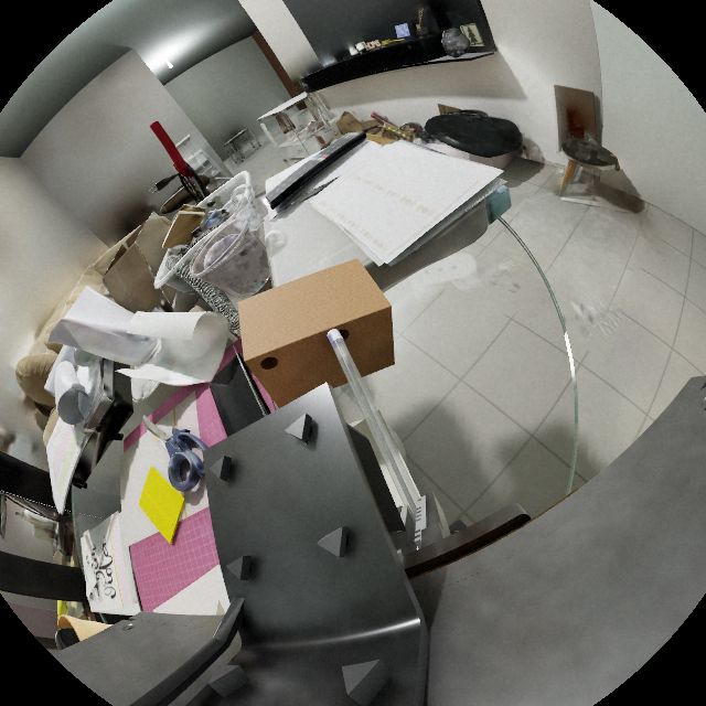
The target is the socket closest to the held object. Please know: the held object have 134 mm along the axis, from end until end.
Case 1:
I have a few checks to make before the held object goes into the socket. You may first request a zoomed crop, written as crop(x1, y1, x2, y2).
crop(270, 280, 390, 400)
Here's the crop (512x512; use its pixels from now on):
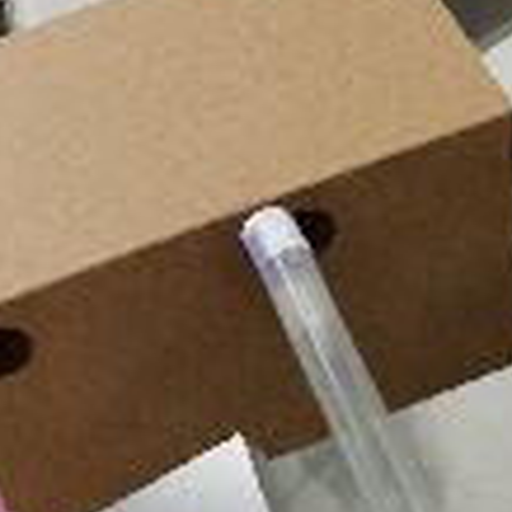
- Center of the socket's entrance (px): [299, 238]
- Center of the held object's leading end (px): [266, 226]
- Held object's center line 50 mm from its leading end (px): [393, 499]
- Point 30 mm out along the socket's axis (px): [366, 384]
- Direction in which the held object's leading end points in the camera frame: [-0.35, -0.71, 0.61]
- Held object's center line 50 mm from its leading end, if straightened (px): [388, 502]
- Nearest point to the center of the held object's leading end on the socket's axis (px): [306, 254]
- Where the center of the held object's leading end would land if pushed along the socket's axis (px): [259, 210]
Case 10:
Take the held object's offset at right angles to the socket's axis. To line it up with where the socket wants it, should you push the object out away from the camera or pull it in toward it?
Push out
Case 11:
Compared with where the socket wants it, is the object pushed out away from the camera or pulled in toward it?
Pulled in
